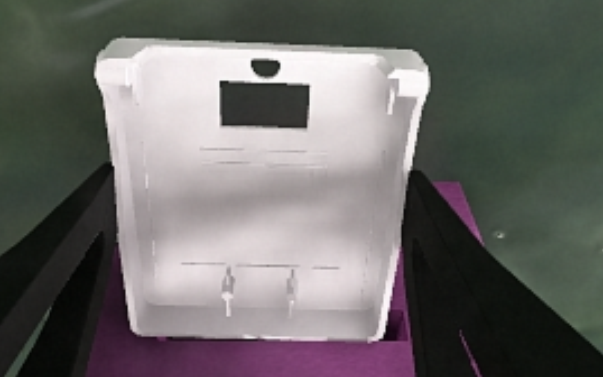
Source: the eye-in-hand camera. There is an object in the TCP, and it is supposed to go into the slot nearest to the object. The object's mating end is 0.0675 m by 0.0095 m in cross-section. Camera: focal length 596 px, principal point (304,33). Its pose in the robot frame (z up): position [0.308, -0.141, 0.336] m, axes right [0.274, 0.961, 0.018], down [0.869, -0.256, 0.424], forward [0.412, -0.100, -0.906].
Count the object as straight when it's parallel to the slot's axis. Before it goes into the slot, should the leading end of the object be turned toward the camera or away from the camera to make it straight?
toward
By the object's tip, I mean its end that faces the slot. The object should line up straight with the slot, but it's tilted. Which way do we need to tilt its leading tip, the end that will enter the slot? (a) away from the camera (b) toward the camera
b
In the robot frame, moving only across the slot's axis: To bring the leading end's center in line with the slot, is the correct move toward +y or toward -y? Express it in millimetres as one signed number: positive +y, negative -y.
+6.5
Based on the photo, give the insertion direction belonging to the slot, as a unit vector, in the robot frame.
[0.95, -0.30, 0.00]
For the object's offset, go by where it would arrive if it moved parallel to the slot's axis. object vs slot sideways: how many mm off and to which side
6.9 mm, left
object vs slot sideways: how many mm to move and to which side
6.9 mm, right
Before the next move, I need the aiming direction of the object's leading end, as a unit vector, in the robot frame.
[0.94, -0.32, -0.07]
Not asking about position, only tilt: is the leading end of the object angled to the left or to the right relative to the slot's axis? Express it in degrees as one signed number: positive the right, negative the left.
-1
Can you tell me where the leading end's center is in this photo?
(259,324)
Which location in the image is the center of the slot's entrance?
(283,324)
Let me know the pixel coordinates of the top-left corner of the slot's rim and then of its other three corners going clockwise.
(164,307), (402,309), (409,341), (156,339)
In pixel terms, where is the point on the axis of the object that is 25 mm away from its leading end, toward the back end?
(260,261)
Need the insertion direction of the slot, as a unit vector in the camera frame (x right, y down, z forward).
[-0.03, 0.91, 0.42]
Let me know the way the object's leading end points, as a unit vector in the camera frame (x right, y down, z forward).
[-0.05, 0.87, 0.48]
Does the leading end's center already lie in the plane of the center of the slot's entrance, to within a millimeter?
yes
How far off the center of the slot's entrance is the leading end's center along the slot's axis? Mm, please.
0.9 mm
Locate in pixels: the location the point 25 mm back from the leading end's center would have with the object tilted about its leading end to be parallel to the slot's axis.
(258,256)
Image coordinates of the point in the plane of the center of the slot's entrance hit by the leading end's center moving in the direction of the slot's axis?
(259,326)
